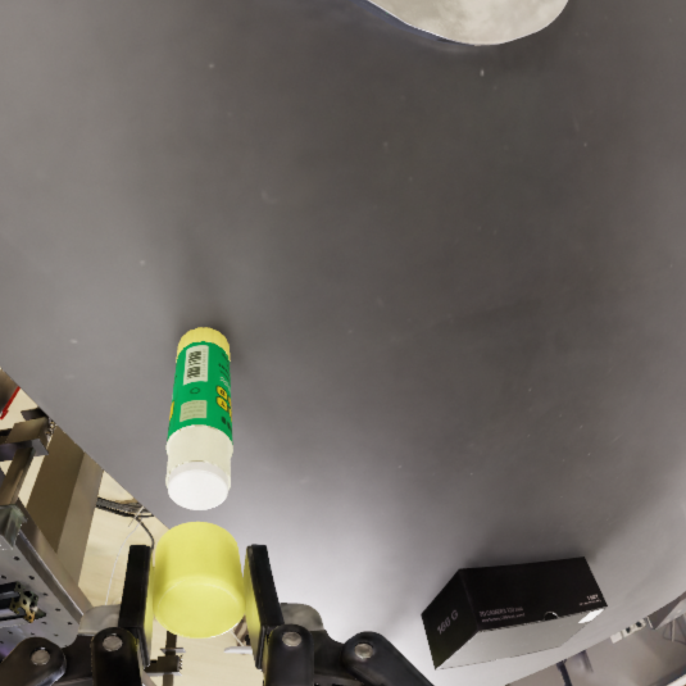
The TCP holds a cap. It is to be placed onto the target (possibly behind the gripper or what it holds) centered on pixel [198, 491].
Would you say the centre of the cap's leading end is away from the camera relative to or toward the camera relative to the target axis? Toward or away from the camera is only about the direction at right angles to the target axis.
away

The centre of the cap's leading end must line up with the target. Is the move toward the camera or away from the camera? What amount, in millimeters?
2 mm toward

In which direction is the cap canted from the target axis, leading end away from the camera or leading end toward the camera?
away

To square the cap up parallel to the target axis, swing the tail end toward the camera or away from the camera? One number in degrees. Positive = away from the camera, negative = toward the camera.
16
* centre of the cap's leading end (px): [197, 554]
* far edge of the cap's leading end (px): [196, 584]
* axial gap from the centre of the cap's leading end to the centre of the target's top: 30 mm
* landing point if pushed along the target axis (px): [199, 494]
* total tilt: 17 deg
